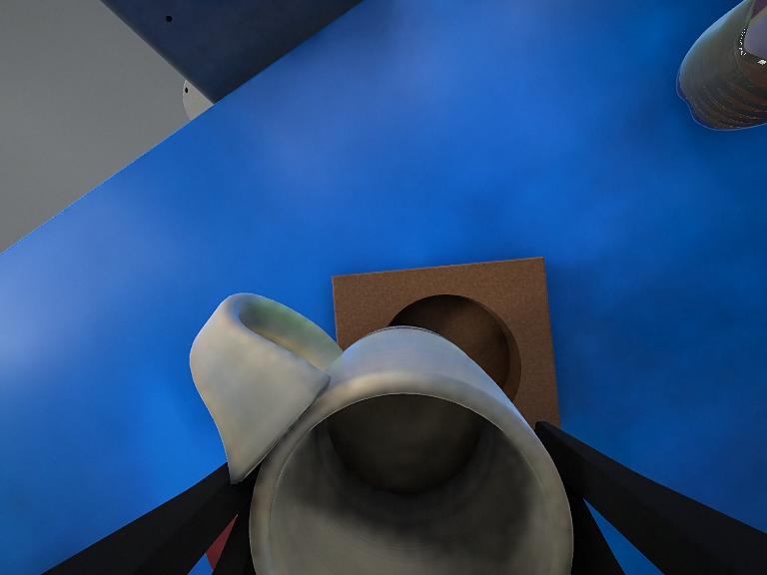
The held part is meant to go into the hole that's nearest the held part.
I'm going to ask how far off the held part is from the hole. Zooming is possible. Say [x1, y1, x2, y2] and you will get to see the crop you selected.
[190, 155, 610, 575]
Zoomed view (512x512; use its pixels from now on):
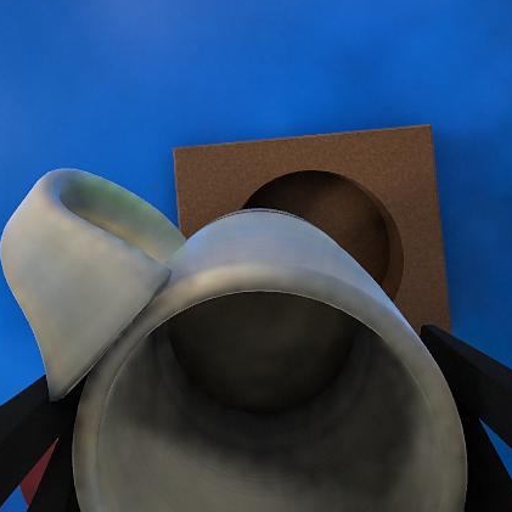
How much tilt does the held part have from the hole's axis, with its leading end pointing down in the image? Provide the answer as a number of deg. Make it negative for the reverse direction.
+1
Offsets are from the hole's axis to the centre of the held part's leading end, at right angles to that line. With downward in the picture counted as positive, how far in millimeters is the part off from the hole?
+15 mm
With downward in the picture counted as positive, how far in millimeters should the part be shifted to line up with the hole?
-15 mm
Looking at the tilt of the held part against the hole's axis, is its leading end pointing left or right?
left
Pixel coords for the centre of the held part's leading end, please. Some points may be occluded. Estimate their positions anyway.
(260, 302)
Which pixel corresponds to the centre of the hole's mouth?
(313, 257)
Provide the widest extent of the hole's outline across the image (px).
179
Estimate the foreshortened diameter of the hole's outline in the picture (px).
172
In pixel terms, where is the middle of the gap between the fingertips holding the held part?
(262, 351)
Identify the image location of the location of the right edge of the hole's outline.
(404, 259)
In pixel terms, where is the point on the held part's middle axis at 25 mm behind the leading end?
(261, 323)
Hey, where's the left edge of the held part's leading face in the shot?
(166, 301)
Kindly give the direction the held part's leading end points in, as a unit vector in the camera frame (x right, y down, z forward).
[0.03, 0.04, 1.00]
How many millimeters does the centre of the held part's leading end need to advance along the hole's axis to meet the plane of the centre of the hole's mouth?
Can't tell exactly when looking along the axis: about 11 to 32 mm. A look from the side would help.
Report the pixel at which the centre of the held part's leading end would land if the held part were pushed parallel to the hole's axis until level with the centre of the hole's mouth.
(262, 288)
